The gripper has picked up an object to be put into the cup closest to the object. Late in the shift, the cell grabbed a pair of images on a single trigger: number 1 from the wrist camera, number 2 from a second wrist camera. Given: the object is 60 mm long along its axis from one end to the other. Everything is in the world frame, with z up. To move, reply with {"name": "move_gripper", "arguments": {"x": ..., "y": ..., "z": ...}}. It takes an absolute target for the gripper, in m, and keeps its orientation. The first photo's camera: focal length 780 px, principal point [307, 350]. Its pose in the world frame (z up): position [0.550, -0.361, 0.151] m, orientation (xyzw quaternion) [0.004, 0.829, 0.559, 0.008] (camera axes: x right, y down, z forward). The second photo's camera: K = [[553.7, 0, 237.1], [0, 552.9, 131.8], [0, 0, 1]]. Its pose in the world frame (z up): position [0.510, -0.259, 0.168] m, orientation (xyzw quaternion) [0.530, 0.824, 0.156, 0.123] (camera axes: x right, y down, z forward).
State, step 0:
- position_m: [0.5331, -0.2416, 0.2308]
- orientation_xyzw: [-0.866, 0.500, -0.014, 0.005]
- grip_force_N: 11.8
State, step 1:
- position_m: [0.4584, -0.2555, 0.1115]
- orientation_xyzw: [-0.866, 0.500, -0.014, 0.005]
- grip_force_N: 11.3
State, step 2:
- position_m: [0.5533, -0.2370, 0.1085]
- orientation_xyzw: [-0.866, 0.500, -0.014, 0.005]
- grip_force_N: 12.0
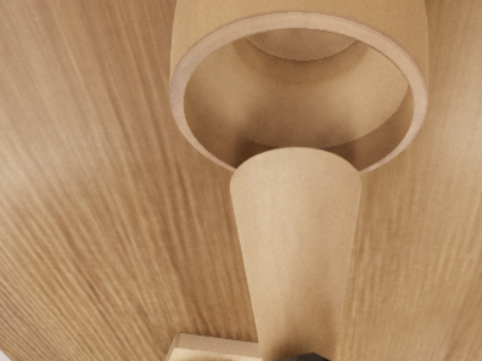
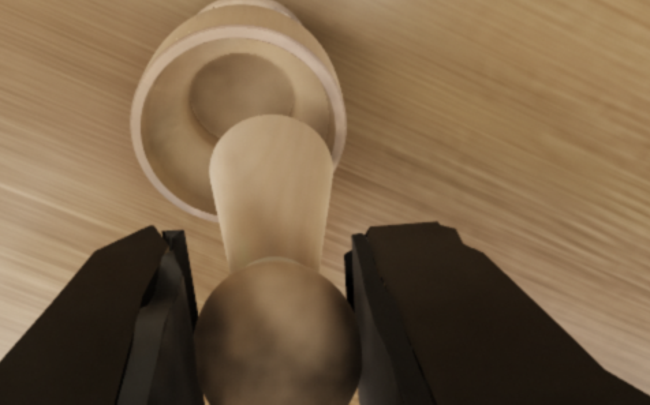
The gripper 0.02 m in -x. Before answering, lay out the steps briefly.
Now at [0.5533, -0.2370, 0.1085]
Move by [-0.0200, 0.0000, 0.0000]
x: 0.5533 - 0.0200 = 0.5333
y: -0.2370 + 0.0000 = -0.2370
z: 0.1085 + 0.0000 = 0.1085
Final answer: {"name": "move_gripper", "arguments": {"x": 0.5333, "y": -0.2370, "z": 0.1085}}
